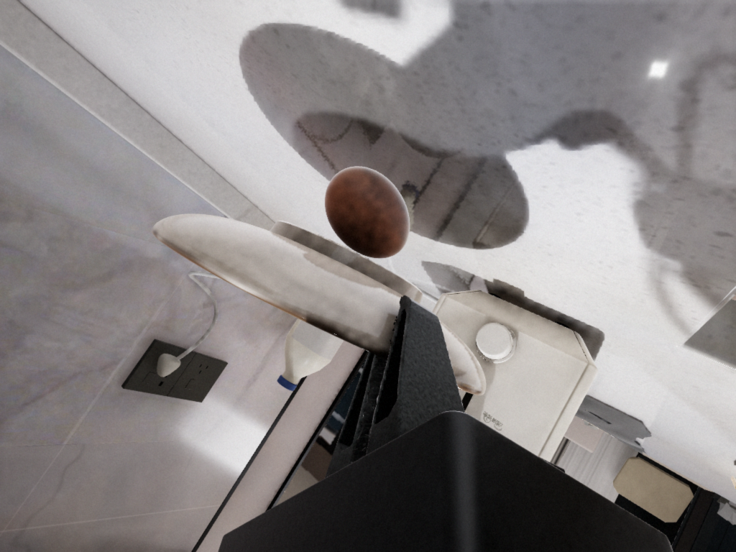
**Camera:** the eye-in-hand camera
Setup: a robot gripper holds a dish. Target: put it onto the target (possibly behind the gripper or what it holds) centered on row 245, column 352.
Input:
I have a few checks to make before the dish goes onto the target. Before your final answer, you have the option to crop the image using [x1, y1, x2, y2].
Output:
[210, 120, 460, 370]
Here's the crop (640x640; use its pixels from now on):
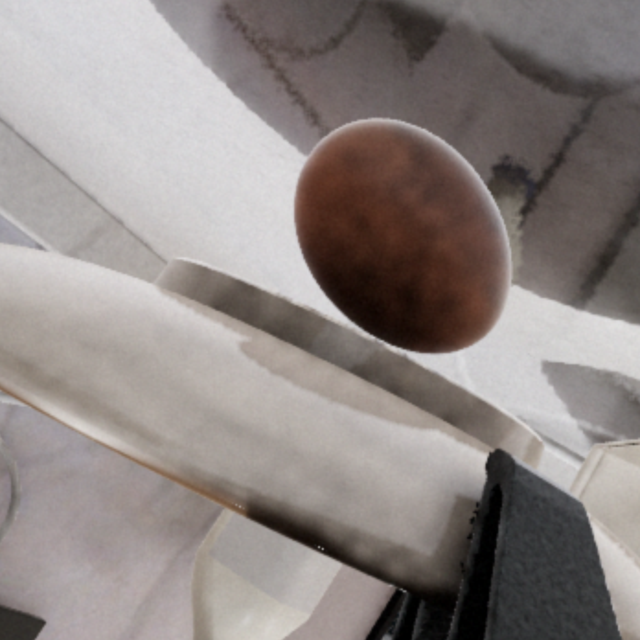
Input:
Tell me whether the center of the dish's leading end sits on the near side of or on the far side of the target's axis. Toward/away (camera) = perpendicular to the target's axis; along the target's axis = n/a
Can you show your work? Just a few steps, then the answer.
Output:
Leading end at (362, 355), target at (364, 321)
Gap along the axis ≈ 7.3 mm
Pushed straight on, it lands at (380, 326)
Its miss has a component of 4.0 px to the near side
Scale that way ≈ 0.88 px/mm
Offset = 4.0 / 0.88 = 4.5 mm
=> near side
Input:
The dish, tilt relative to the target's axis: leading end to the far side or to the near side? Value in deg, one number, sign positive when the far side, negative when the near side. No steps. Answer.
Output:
-4
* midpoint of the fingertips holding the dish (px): (481, 492)
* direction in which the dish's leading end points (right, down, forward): [0.45, -0.89, 0.07]
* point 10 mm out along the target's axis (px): (339, 359)
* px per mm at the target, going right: 4.6
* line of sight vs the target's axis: 79°
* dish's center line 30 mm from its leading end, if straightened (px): (285, 474)
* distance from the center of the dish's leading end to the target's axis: 5.8 mm
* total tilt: 7°
